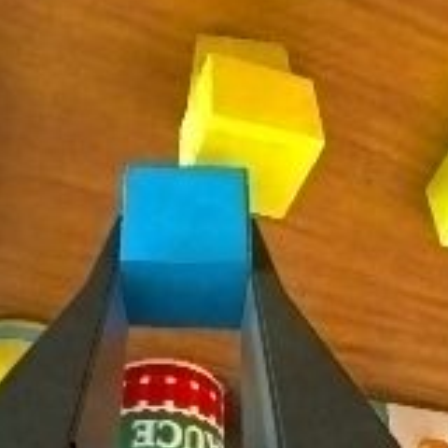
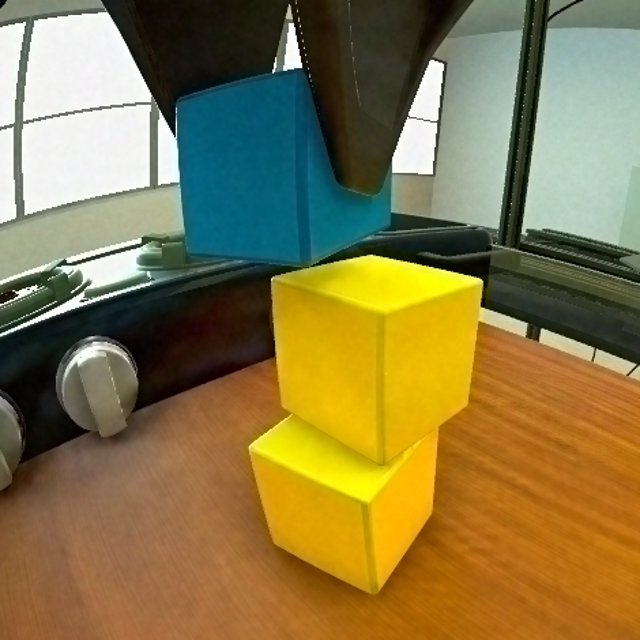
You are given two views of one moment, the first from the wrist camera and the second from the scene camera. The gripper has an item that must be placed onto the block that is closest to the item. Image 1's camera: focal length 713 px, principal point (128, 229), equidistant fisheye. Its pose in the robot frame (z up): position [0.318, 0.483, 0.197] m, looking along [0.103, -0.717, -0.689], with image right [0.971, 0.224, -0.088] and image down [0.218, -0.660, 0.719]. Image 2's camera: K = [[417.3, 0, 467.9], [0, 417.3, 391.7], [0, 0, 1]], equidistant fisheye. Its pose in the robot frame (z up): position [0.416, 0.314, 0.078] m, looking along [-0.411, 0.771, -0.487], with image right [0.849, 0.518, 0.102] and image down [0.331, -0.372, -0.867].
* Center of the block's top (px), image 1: (249, 170)
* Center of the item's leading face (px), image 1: (186, 201)
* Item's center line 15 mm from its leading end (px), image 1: (184, 249)
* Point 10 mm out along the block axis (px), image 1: (251, 196)
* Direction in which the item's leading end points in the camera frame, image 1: [0.08, -0.79, 0.61]
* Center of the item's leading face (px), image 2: (290, 239)
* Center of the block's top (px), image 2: (376, 275)
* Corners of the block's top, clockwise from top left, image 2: (265, 276), (371, 253), (486, 278), (385, 311)
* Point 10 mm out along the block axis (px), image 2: (378, 222)
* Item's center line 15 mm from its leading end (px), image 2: (286, 160)
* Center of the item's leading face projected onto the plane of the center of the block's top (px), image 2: (291, 272)
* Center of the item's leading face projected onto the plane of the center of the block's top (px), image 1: (187, 184)
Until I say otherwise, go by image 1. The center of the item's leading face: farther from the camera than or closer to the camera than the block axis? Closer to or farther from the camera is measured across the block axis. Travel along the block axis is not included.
Farther
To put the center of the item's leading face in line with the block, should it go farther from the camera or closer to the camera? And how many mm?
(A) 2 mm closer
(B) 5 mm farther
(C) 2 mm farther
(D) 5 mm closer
D
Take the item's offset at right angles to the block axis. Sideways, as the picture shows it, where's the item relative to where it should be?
Too far left
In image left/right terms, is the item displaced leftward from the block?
Yes
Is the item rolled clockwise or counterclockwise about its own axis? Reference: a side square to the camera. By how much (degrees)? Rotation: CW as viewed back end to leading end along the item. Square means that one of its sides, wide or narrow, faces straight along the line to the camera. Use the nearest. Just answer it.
0°
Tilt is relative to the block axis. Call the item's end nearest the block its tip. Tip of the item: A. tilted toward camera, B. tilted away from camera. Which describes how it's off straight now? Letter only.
A
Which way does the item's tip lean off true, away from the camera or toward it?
Toward
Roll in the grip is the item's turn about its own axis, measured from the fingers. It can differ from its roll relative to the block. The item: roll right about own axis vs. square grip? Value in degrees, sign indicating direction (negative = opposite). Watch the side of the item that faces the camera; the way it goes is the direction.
1
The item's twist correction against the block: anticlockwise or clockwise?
The twist correction is clockwise.
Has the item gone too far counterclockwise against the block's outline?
Yes
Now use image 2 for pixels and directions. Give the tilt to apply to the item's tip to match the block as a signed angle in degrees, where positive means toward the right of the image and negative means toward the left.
-3°
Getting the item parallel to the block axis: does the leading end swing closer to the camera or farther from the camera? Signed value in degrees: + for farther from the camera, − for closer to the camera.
-5
